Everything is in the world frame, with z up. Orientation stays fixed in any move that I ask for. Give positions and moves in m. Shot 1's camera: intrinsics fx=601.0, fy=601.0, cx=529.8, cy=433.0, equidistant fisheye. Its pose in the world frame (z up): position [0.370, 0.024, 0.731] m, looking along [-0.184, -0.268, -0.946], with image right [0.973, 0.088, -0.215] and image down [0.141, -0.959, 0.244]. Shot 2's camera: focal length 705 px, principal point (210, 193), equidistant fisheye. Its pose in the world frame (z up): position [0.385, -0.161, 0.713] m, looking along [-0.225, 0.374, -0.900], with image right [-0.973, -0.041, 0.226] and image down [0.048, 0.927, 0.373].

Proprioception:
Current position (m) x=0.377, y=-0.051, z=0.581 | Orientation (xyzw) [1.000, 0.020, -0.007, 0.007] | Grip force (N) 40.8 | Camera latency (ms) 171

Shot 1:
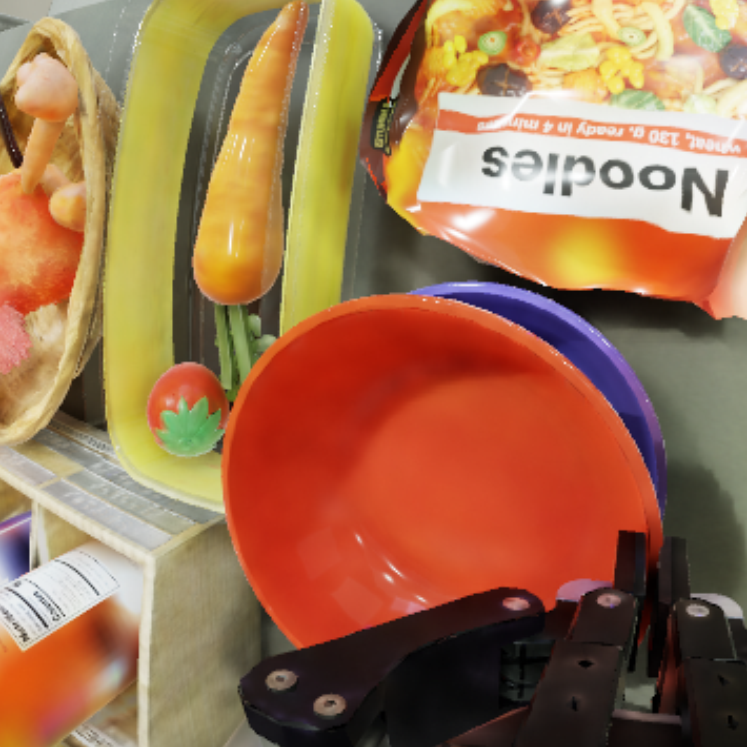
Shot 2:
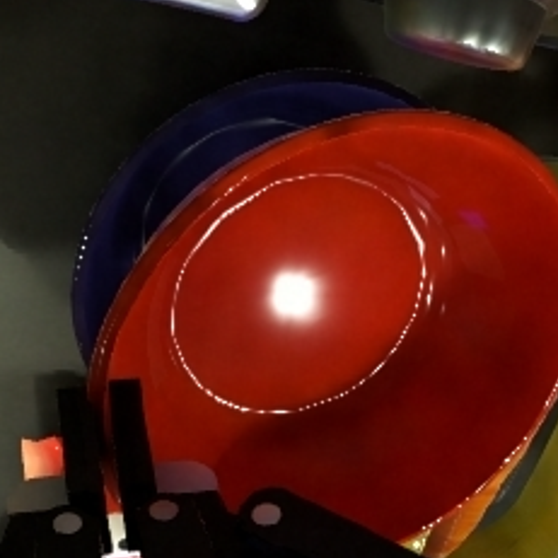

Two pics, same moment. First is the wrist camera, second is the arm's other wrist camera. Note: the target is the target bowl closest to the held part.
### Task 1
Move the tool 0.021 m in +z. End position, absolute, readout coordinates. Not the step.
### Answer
x=0.377, y=-0.051, z=0.602
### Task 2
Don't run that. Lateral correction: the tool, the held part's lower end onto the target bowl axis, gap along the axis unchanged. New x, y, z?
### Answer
x=0.377, y=-0.051, z=0.581
